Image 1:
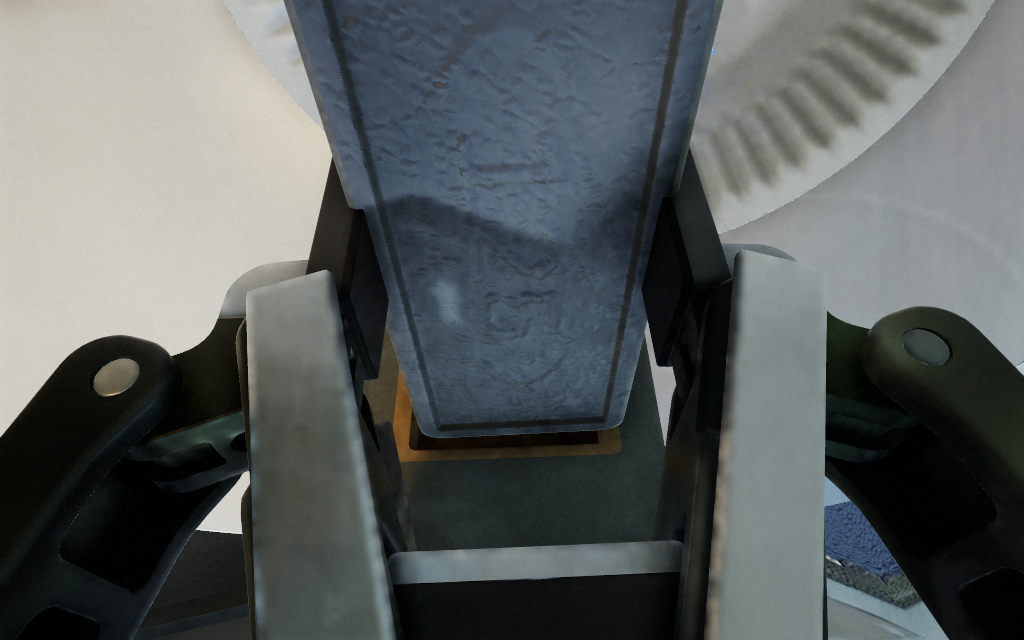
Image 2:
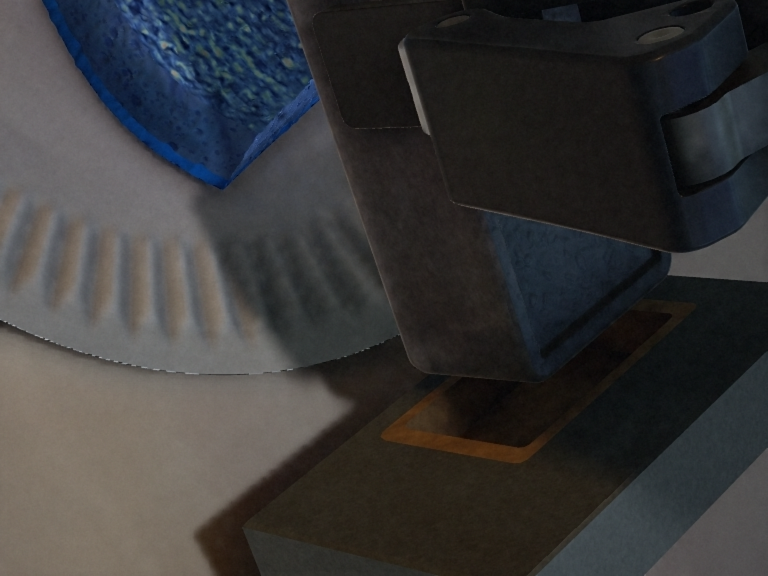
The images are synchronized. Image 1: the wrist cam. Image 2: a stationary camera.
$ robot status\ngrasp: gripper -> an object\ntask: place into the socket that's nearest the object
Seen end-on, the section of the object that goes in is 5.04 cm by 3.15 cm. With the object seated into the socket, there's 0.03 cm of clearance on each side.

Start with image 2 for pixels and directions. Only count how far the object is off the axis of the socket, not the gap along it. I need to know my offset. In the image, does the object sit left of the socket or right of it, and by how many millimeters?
Right of it, 4.1 mm
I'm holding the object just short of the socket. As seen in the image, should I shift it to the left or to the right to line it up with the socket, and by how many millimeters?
To the left, 4.1 mm
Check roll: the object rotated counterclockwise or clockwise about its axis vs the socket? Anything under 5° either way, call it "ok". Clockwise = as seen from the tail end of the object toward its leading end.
ok
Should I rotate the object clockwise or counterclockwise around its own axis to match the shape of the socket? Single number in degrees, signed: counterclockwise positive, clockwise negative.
-1
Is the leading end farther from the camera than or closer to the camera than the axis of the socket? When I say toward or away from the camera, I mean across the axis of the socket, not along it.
Farther
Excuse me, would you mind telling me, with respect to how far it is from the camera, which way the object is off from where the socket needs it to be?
Too far from the camera
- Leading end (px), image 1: (519, 383)
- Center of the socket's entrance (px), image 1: (504, 393)
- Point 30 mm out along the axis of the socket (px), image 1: (497, 331)
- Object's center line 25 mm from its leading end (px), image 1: (517, 327)
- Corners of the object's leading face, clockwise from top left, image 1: (432, 340), (599, 331), (615, 431), (428, 441)
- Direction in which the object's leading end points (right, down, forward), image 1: [0.03, 0.61, 0.79]
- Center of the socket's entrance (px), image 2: (540, 370)
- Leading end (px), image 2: (548, 325)
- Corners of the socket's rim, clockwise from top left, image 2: (400, 427), (552, 302), (676, 313), (525, 448)
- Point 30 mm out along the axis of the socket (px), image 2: (498, 236)
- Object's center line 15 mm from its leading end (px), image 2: (527, 258)
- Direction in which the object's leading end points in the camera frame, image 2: [0.30, 0.89, 0.35]
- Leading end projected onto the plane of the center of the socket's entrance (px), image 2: (558, 360)
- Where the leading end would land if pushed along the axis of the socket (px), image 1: (520, 397)
